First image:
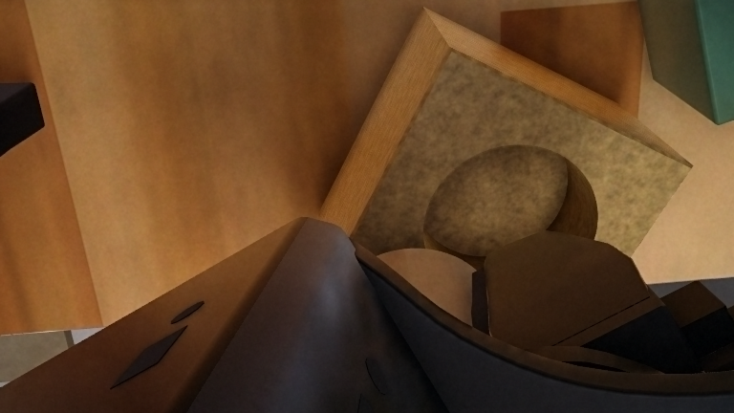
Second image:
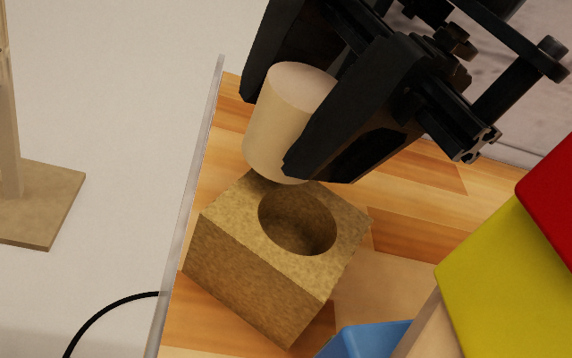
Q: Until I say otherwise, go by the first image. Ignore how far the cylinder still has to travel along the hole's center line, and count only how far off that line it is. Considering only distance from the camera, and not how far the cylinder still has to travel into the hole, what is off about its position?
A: It is too far from the camera
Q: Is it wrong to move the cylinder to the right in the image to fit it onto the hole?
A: No
